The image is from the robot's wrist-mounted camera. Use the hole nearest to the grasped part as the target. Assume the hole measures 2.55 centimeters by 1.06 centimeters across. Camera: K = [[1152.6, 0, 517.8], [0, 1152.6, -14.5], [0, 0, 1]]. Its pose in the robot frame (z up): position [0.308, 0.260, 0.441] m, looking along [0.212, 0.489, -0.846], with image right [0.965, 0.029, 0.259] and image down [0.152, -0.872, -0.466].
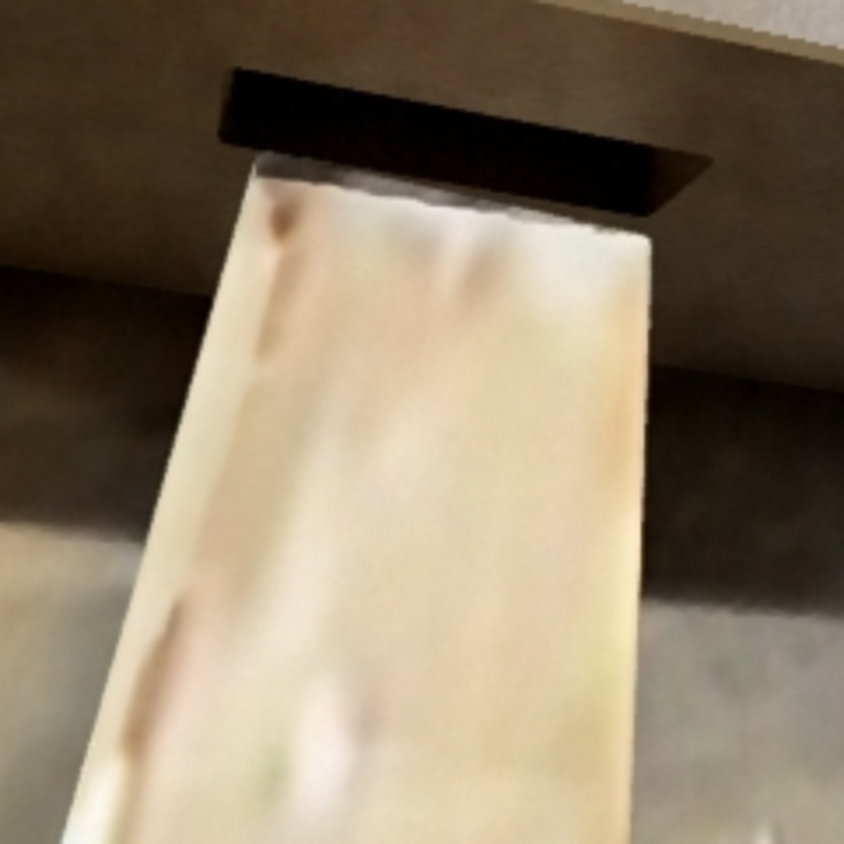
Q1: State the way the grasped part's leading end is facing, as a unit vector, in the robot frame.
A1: [0.12, 0.98, -0.14]
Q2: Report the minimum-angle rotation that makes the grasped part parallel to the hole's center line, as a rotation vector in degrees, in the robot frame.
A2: [8, 0, 3]
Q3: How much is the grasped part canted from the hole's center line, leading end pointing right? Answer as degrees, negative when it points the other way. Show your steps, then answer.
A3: Leading end at (449, 214)
20 mm back along its center line: (380, 654)
If it were straight, that would be at (395, 661)
The difference has a component of 15.6 px left
At about 23.89 px/mm, that's 15.6 / 23.89 = 0.7 mm
Its back end leans asin(0.7 / 20) = 2° that way, so its leading end points right
=> 2
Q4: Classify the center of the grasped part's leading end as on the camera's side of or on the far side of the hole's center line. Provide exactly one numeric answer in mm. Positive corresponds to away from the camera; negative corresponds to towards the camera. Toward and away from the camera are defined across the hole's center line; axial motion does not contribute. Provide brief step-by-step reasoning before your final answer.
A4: Leading end at (449, 214), hole at (459, 150)
Gap along the axis ≈ 3.8 mm
Pushed straight in, it lands at (458, 146)
Its miss has a component of 3.5 px towards the camera
Scale that way ≈ 7.02 px/mm
Offset = 3.5 / 7.02 = 0.5 mm
=> -0.5
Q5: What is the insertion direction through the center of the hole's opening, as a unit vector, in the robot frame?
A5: [0.06, 1.00, 0.00]
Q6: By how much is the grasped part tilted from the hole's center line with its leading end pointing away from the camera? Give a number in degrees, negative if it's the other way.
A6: 8
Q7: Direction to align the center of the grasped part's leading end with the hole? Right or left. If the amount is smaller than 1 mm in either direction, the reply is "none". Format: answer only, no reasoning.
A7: none
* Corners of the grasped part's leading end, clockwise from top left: (258, 144), (655, 234), (619, 275), (249, 194)
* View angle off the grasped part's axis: 63 degrees
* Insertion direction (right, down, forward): [0.09, -0.86, 0.50]
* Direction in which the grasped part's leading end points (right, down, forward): [0.10, -0.78, 0.62]
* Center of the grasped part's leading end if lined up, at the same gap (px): (451, 217)
